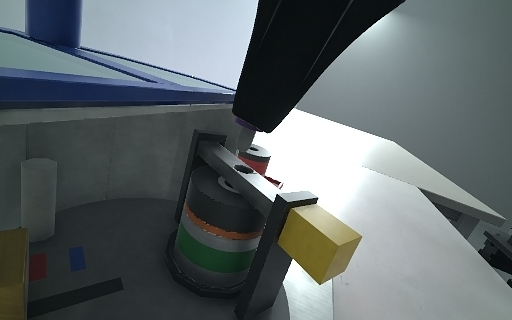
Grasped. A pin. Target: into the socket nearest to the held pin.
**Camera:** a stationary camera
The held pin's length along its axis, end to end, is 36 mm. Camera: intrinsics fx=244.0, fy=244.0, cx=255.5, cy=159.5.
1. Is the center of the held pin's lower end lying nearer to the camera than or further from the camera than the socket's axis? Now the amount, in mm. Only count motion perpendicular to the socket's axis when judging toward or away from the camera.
0 mm
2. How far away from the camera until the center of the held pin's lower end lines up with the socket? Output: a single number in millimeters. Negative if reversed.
0
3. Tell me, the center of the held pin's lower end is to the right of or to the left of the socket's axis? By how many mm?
Left, 4 mm
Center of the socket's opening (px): [243, 169]
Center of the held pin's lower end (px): [241, 150]
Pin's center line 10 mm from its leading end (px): [247, 133]
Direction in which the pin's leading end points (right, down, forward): [-0.34, 0.89, 0.30]
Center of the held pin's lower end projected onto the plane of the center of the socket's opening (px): [236, 166]
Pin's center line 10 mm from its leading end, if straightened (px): [246, 132]
